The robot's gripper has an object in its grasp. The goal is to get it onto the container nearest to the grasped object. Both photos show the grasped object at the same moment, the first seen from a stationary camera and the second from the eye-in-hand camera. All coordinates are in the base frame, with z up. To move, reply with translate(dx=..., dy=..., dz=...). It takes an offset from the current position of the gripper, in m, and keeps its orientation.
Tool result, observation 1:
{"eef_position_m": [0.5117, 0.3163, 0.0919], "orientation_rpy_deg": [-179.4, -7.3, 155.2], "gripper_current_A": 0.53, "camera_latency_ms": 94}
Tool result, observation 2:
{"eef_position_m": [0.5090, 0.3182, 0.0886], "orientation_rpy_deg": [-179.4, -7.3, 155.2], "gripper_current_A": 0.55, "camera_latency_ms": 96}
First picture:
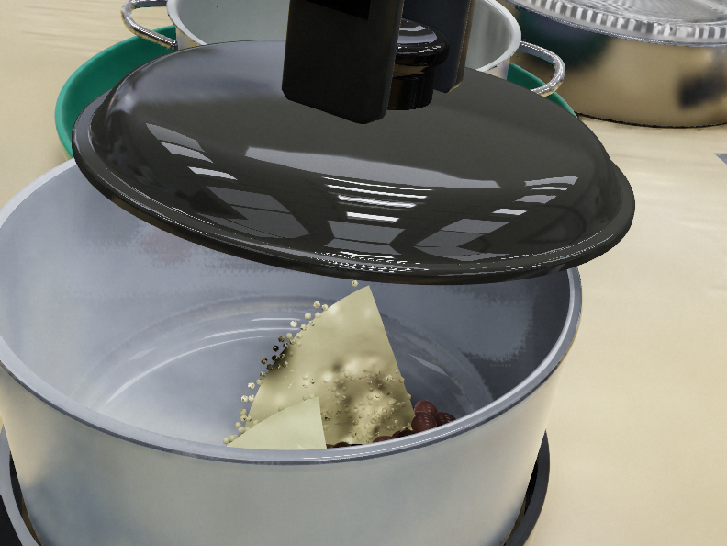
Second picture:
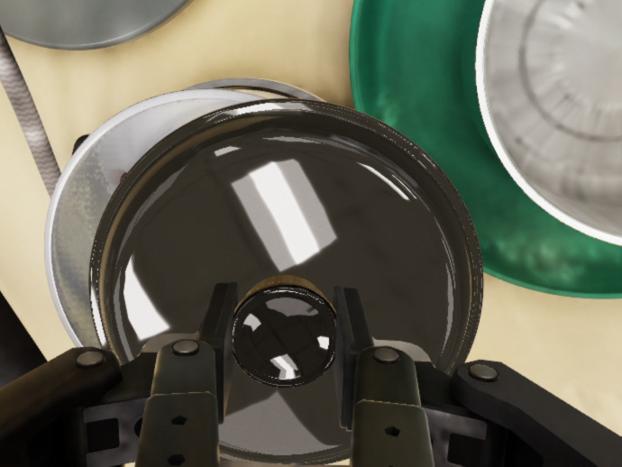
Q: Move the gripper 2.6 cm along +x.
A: translate(dx=0.0260, dy=0.0000, dz=0.0000)
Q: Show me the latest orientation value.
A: [-179.4, -7.3, 155.2]
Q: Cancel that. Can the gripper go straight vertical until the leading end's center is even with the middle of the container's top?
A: translate(dx=0.0000, dy=0.0000, dz=-0.0121)
